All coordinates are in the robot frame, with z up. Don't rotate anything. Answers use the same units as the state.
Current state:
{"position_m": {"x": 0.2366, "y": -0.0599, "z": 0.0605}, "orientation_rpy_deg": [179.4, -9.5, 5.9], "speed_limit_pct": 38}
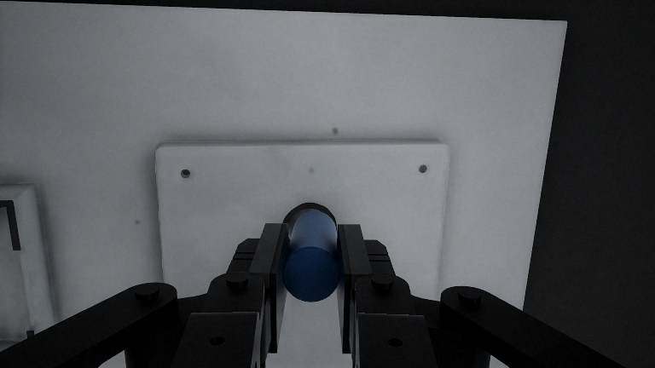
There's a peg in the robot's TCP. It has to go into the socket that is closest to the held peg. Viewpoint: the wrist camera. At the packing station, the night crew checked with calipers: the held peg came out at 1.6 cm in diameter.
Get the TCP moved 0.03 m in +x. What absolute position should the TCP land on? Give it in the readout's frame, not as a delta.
{"x": 0.2666, "y": -0.0599, "z": 0.0605}
